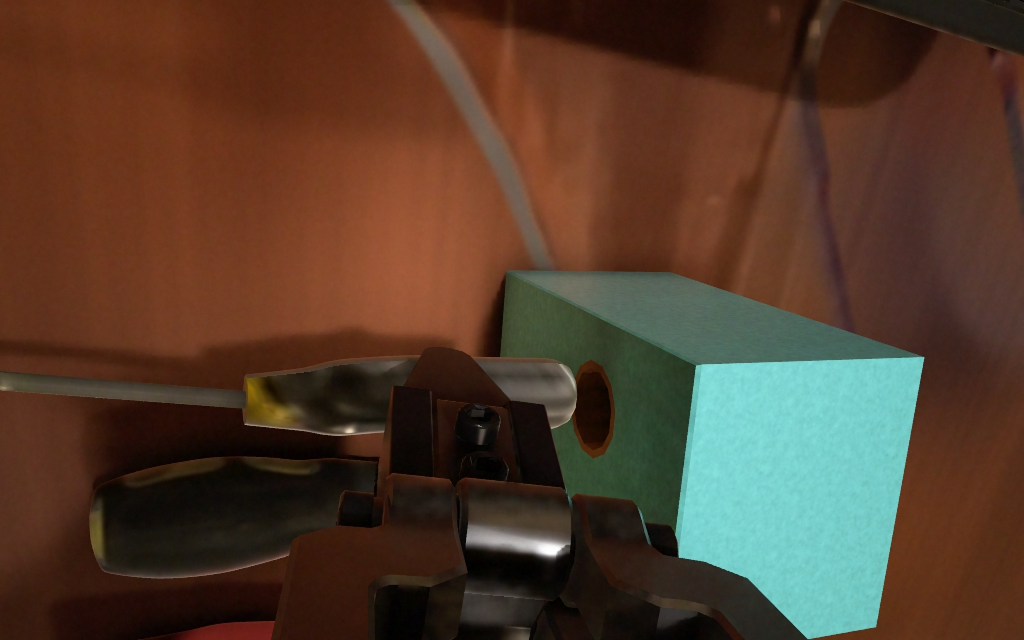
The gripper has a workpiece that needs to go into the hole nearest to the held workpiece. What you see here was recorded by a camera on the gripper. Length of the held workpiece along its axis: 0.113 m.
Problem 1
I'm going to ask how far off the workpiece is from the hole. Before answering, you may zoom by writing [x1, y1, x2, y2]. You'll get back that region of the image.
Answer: [290, 210, 700, 620]
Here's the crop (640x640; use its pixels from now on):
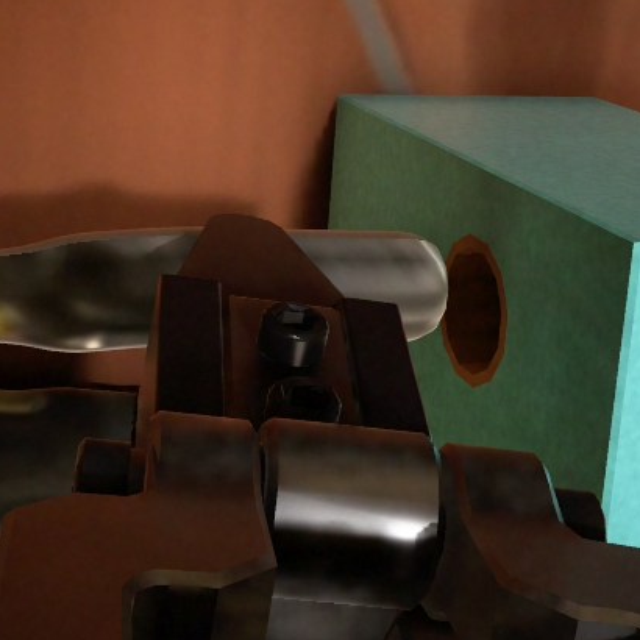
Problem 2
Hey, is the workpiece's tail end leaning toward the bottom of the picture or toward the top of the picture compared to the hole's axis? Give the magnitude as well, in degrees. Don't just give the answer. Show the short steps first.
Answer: Leading end at (432, 287)
30 mm back along its center line: (179, 284)
If it were straight, that would be at (177, 298)
The difference has a component of 14.1 px toward the top of the picture
At about 9.45 px/mm, that's 14.1 / 9.45 = 1.5 mm
Its tail end leans asin(1.5 / 30) = 3° that way, so its leading end points toward the bottom of the picture
So: Up, 3 degrees
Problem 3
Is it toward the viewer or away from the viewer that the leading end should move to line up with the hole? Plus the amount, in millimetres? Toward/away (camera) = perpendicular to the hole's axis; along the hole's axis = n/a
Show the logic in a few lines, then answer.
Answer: Leading end at (432, 287), hole at (471, 310)
Gap along the axis ≈ 7.1 mm
Pushed straight in, it lands at (487, 284)
Its miss has a component of 18.1 px toward the viewer
Scale that way ≈ 3.87 px/mm
Offset = 18.1 / 3.87 = 4.7 mm
So: Away, 4.7 mm
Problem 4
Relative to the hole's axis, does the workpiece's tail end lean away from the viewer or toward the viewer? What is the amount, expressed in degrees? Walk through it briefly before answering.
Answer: If it were straight, the workpiece would be seen about 65° from end-on
It's seen about 63° from end-on
Its tail end leans 65 - 63 = 2° toward the viewer, so its leading end points away from the viewer
So: Toward, 2 degrees
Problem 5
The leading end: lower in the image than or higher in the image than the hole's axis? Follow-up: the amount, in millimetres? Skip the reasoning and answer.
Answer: Higher, 2.9 mm
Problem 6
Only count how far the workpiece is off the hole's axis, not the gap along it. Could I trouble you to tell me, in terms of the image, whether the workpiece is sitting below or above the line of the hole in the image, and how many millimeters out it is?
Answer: Above, 2.9 mm
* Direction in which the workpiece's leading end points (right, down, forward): [0.92, 0.04, 0.39]
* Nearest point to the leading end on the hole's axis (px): (417, 313)
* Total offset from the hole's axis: 5.5 mm
